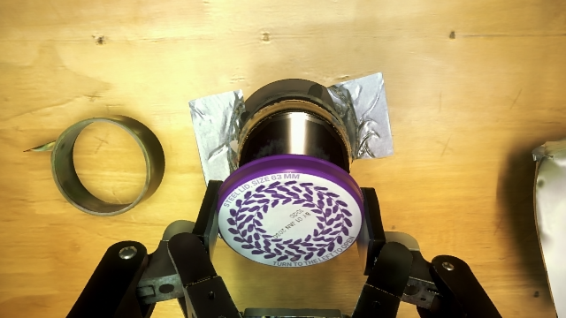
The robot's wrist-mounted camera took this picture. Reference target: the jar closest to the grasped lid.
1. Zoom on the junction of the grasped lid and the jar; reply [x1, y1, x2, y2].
[170, 38, 450, 318]
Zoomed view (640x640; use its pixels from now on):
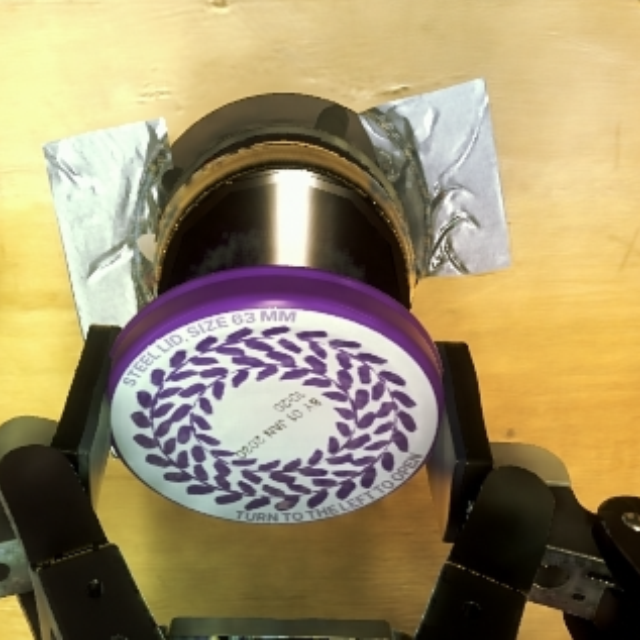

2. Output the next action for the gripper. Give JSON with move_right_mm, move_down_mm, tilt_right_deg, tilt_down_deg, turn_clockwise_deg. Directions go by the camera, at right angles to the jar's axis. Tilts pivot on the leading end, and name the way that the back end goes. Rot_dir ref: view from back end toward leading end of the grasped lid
{"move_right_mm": 2.2, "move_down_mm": -12.2, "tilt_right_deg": -1, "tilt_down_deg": -32, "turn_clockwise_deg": 0}
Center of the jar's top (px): [284, 298]
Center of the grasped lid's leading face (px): [273, 391]
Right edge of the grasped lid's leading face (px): [441, 391]
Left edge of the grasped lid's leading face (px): [106, 391]
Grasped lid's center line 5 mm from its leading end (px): [273, 410]
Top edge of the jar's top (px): [284, 170]
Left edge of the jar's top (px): [157, 297]
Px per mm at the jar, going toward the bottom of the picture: 4.2
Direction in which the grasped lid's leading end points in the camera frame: [0.01, -0.65, 0.76]

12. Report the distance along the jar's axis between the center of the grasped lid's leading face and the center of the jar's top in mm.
Can't tell exactly when looking along the axis: roughly 21 to 44 mm. A side view would help.
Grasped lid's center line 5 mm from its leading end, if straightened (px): [273, 398]
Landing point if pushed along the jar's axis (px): [274, 348]
